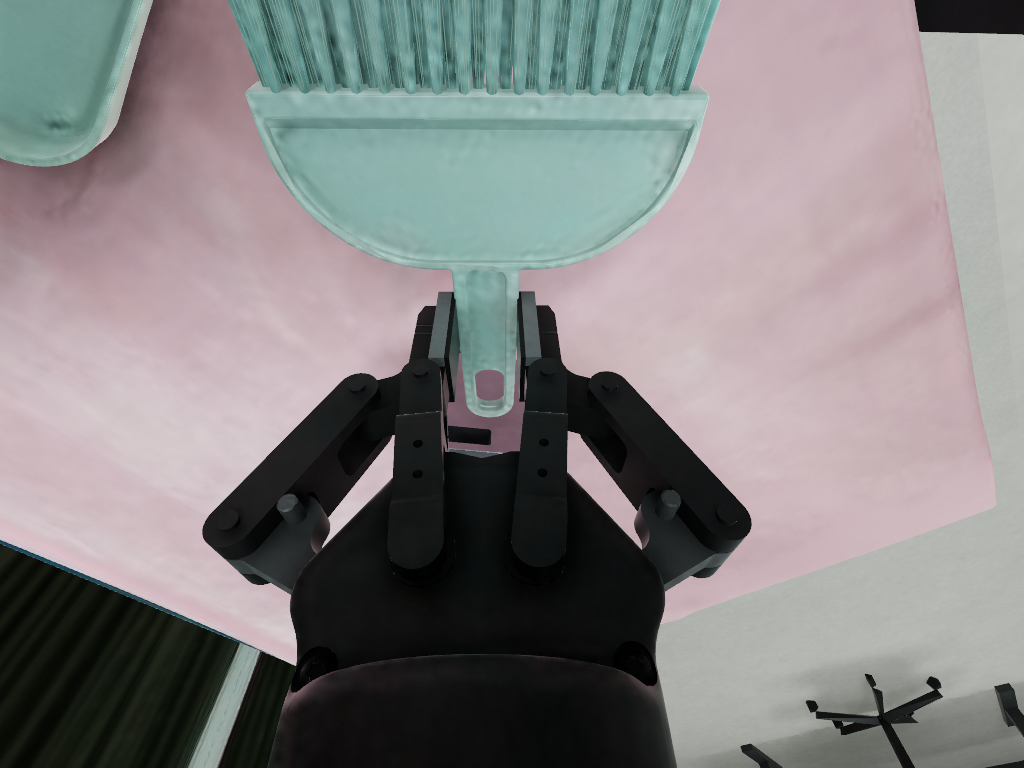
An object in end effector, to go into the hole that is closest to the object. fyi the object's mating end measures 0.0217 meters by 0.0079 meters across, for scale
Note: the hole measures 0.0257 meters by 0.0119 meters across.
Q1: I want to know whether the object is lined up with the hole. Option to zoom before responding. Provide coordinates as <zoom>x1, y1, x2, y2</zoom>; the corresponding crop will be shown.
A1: <zoom>360, 240, 620, 500</zoom>
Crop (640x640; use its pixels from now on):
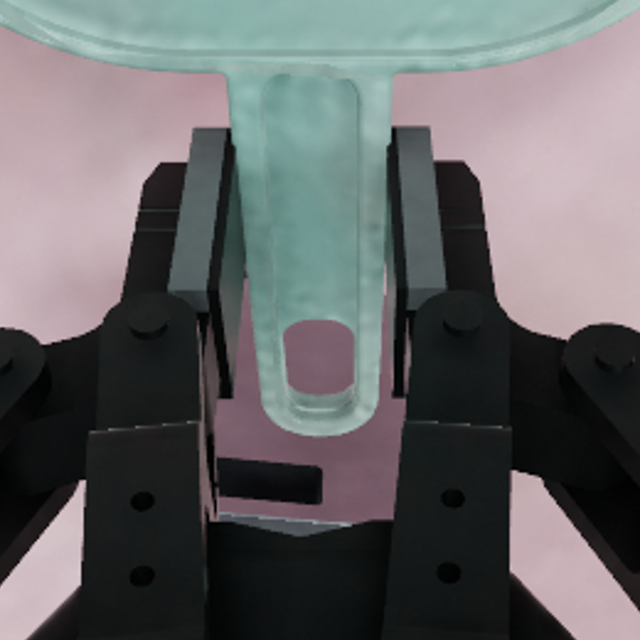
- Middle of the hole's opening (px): (262, 480)
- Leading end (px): (321, 423)
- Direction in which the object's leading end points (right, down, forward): [-0.01, 0.69, 0.72]
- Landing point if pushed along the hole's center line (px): (304, 523)
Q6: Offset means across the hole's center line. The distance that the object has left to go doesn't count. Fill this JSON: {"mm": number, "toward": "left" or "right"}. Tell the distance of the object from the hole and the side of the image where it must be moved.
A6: {"mm": 9.9, "toward": "left"}
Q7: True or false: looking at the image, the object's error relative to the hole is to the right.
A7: True
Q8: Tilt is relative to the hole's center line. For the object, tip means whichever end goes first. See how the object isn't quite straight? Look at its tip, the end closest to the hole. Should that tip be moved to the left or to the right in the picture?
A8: Left
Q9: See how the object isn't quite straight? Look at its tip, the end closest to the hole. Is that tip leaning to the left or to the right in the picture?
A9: Right
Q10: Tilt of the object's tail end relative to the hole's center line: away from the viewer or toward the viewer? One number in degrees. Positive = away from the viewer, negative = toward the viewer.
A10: -9.5
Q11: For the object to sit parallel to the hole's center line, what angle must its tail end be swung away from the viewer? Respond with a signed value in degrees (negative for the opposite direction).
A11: 9.5
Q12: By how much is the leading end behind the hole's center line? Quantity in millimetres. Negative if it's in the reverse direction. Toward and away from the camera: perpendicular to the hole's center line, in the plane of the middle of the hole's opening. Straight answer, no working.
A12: -10.9
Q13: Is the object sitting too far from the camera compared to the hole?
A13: No
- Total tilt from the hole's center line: 12.1°
